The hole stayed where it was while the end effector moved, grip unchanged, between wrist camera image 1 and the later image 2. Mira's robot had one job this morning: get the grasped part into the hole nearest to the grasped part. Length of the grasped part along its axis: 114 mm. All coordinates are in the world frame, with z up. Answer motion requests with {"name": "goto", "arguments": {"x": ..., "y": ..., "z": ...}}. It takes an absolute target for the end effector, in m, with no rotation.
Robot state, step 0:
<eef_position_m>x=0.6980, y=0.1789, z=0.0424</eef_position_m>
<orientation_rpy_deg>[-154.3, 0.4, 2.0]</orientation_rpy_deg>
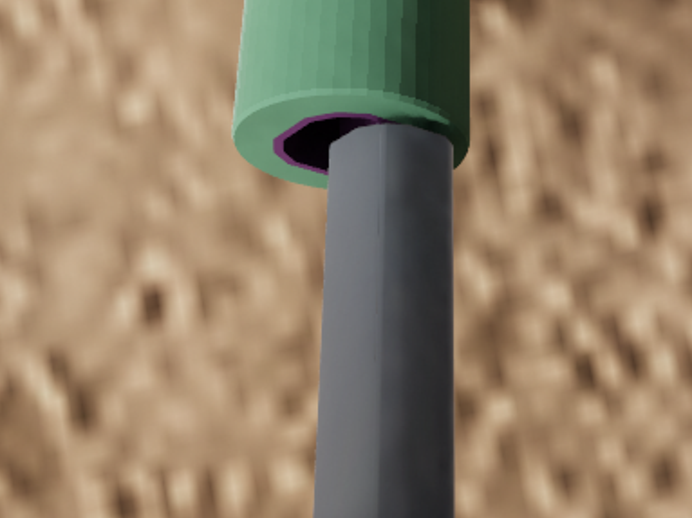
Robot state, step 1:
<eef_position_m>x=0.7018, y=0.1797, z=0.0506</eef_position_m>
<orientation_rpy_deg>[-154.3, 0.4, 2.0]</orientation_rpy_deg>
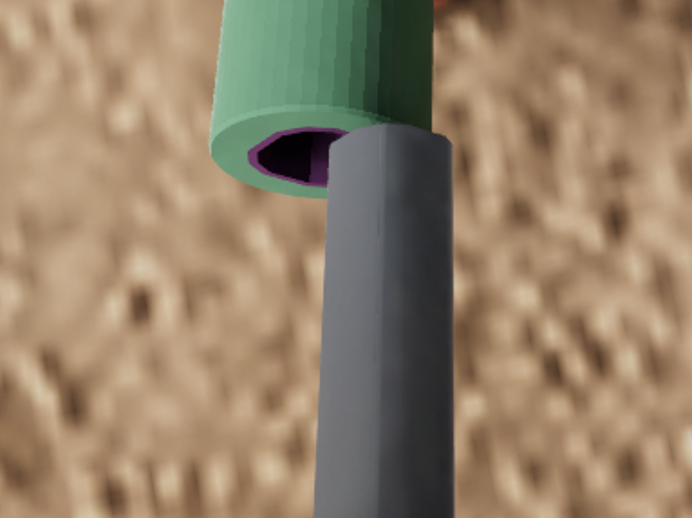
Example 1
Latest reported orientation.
[-154.3, 0.4, 2.0]
